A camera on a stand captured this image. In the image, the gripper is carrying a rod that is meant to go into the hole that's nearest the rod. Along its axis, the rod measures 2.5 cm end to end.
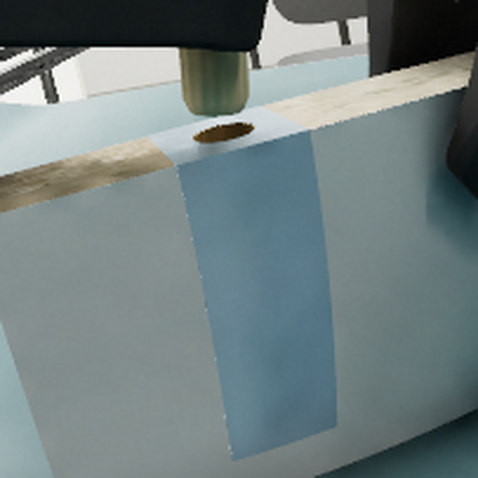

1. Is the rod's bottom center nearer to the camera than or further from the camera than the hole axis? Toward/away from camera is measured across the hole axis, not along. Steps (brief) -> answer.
Bottom at [216, 110], hole at [223, 132]
Gap along the axis ≈ 3.8 mm
Pushed straight in, it lands at [222, 141]
Its miss has a component of 8.3 px nearer to the camera
Scale that way ≈ 2.18 px/mm
Offset = 8.3 / 2.18 = 3.8 mm
So: Nearer
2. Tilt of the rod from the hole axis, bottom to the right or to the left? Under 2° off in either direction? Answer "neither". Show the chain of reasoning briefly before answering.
Bottom at [216, 110]
10 mm back along its center line: [211, 25]
If it were straight, that would be at [199, 26]
The difference has a component of 12.2 px to the right
At about 8.62 px/mm, that's 12.2 / 8.62 = 1.4 mm
Its top leans asin(1.4 / 10) = 8° that way, so its bottom points to the left
So: Left
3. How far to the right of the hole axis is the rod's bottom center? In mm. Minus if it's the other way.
-0.4
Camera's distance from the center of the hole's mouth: 8.0 cm
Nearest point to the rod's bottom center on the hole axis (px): [218, 103]
